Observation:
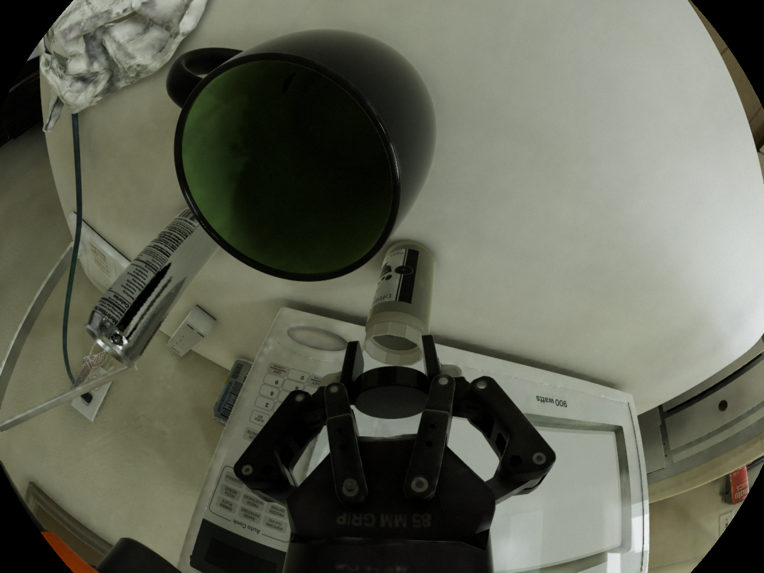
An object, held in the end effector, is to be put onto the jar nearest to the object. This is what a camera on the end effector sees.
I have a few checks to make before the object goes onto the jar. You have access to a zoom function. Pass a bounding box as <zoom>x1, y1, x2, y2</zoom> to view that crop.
<zoom>310, 310, 430, 430</zoom>
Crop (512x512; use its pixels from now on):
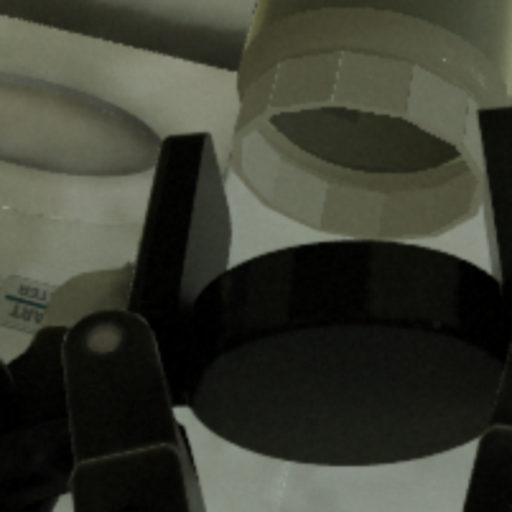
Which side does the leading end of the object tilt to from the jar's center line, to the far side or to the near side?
far side
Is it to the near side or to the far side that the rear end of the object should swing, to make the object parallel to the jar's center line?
far side
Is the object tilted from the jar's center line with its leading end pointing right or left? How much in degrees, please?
left, 9.9°
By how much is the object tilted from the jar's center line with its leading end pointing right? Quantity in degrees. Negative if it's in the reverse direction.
-9.9
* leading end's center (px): [352, 327]
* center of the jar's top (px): [357, 177]
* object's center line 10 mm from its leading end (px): [353, 391]
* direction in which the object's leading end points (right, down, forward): [0.01, -0.65, 0.76]
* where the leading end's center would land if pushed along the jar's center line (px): [379, 181]
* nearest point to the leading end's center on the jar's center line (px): [328, 323]
